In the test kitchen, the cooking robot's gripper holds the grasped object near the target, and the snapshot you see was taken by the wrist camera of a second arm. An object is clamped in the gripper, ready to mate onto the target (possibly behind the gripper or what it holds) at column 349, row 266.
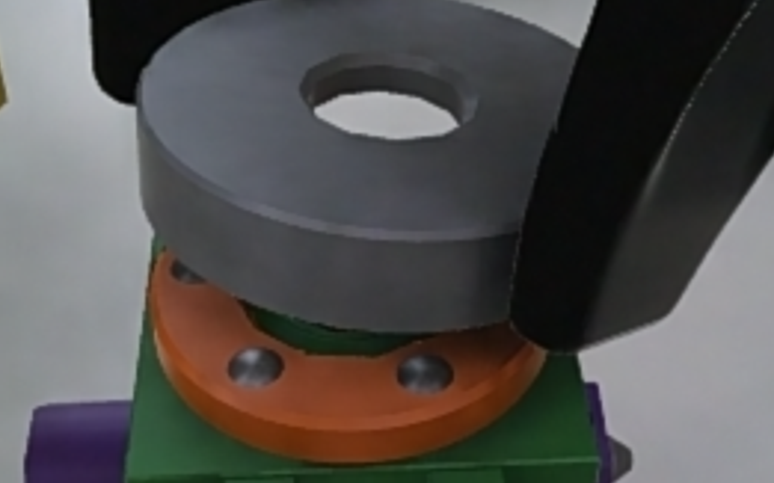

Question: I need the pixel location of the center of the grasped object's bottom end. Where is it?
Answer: (380, 187)

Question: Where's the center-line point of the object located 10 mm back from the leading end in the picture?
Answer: (388, 97)

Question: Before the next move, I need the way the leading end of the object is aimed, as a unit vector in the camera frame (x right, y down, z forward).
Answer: [-0.06, 0.79, 0.61]

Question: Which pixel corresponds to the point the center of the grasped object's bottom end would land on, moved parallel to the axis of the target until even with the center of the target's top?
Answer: (380, 226)

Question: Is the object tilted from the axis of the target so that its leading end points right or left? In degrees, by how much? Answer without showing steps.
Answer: left, 6°

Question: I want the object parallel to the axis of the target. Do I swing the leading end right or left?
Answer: right

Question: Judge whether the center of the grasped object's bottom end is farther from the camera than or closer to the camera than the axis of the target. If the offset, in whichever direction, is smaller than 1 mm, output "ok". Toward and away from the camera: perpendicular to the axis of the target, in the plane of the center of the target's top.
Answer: farther

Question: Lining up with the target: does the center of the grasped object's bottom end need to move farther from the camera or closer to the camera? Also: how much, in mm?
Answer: closer, 6 mm

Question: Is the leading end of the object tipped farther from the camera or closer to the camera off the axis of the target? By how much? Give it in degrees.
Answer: closer, 6°

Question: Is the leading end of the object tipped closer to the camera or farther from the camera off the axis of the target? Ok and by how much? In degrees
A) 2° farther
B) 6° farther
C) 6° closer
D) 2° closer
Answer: C
